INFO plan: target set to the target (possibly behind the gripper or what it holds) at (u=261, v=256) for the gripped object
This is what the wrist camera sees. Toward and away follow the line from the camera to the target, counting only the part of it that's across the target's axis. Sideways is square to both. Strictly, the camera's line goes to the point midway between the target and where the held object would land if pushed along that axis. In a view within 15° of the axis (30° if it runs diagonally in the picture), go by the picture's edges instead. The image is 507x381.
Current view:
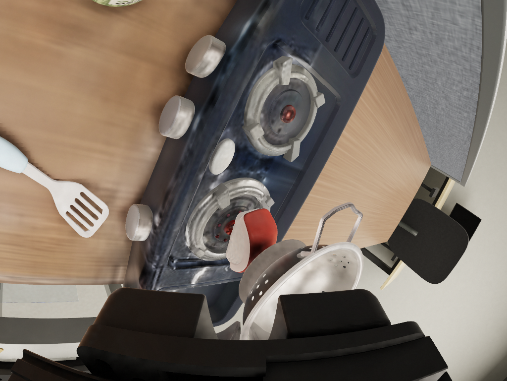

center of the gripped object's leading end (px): [275, 275]
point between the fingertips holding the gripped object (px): [244, 326]
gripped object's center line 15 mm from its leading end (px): [288, 287]
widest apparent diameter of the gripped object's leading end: 84 px
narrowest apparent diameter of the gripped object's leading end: 48 px
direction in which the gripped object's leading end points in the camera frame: [-0.51, -0.37, 0.78]
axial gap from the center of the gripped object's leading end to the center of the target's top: 21 mm
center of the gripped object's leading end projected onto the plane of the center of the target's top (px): [258, 256]
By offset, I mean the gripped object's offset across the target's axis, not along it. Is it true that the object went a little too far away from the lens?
No
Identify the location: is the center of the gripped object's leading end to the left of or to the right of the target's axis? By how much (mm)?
2 mm left
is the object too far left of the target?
yes
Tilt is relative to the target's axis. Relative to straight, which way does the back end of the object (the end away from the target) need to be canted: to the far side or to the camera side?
Far side
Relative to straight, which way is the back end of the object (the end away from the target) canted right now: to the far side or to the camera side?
Camera side
